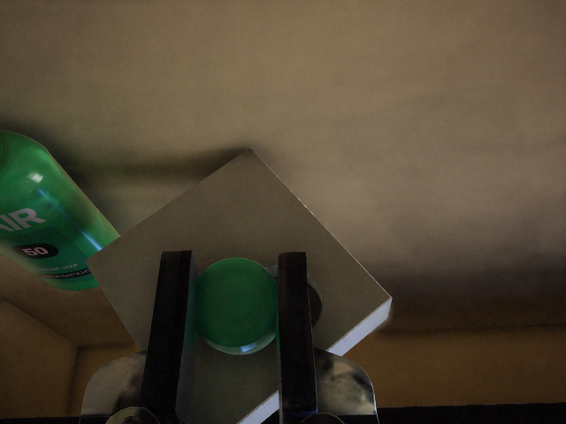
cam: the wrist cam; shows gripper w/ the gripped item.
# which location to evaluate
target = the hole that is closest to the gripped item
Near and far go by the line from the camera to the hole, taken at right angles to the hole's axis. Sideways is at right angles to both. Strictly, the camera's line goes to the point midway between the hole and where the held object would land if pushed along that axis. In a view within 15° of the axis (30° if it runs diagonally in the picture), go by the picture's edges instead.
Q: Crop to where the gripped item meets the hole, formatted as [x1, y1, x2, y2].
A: [50, 144, 330, 424]
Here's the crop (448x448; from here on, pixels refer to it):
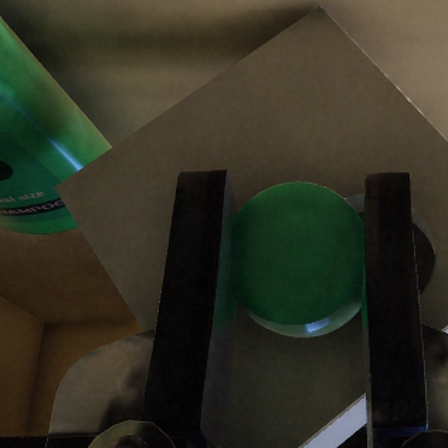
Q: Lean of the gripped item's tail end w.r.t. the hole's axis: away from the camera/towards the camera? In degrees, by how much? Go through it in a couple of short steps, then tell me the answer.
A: If it were straight, the gripped item would be seen about 20° from end-on
It's seen about 11° from end-on
Its tail end leans 20 - 11 = 9° towards the camera, so its leading end points away from the camera
Final answer: Towards, 9 degrees
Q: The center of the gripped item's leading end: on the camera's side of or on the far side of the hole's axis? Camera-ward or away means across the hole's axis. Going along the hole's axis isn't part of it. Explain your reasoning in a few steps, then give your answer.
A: Leading end at (304, 266), hole at (368, 253)
Gap along the axis ≈ 11.6 mm
Pushed straight in, it lands at (315, 286)
Its miss has a component of 6.5 px towards the camera
Scale that way ≈ 5.31 px/mm
Offset = 6.5 / 5.31 = 1.2 mm
Final answer: Camera's side
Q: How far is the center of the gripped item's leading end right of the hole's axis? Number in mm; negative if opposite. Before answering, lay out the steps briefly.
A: Leading end at (304, 266), hole at (368, 253)
Gap along the axis ≈ 11.6 mm
Pushed straight in, it lands at (315, 286)
Its miss has a component of 61.2 px left
Scale that way ≈ 5.58 px/mm
Offset = 61.2 / 5.58 = 11.0 mm
Final answer: -11.0
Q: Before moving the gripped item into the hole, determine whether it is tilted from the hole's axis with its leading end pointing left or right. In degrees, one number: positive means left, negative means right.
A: 1
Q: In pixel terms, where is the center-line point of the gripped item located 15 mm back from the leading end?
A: (294, 249)
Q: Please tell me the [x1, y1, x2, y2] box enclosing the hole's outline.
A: [303, 192, 434, 320]
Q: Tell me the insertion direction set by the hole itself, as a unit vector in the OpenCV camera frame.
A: [0.10, 0.47, 0.88]
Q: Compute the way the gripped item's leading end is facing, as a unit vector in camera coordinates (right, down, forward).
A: [0.02, 0.35, 0.94]
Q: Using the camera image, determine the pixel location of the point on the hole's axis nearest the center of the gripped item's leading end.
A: (361, 232)
